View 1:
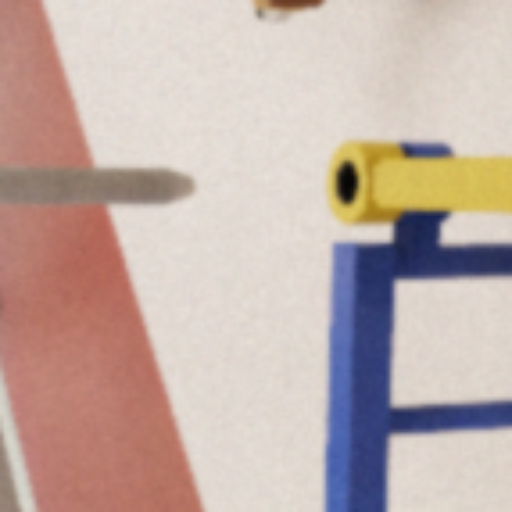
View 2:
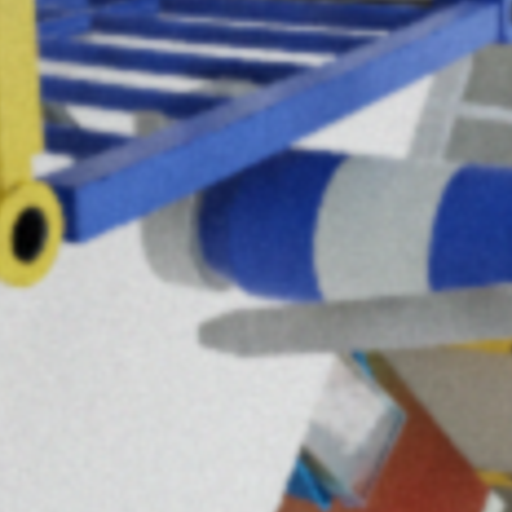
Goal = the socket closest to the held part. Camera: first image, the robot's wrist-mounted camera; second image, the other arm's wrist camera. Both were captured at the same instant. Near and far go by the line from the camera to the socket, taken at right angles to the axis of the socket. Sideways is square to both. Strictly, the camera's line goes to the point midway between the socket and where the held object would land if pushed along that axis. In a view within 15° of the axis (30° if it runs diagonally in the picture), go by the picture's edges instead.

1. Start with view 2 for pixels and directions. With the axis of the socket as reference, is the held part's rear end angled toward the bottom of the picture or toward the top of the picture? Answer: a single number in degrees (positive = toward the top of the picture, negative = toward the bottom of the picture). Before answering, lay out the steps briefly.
Leading end at (206, 334)
30 mm back along its center line: (433, 318)
If it were straight, that would be at (443, 373)
The difference has a component of 53.7 px toward the top of the picture
At about 8.86 px/mm, that's 53.7 / 8.86 = 6.1 mm
Its rear end leans asin(6.1 / 30) = 12° that way, so its leading end points toward the bottom of the picture
So: 12
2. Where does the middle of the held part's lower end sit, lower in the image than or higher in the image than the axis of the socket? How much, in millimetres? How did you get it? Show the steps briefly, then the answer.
Leading end at (206, 334), socket at (30, 234)
Gap along the axis ≈ 24.7 mm
Pushed straight in, it lands at (37, 298)
Its miss has a component of 60.7 px toward the bottom of the picture
Scale that way ≈ 7.71 px/mm
Offset = 60.7 / 7.71 = 7.9 mm
So: Lower, 7.9 mm
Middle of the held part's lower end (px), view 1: (189, 186)
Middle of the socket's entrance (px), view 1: (346, 183)
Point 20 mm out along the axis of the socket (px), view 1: (237, 183)
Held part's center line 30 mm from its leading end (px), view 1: (37, 185)
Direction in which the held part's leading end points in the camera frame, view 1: [0.86, -0.06, 0.51]
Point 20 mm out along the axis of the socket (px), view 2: (165, 261)
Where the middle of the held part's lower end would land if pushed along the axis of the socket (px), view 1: (320, 185)
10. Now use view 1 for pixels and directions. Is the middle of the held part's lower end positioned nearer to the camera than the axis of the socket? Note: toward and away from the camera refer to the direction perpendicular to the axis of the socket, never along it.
No
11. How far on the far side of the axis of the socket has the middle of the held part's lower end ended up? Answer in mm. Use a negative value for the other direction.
8.9
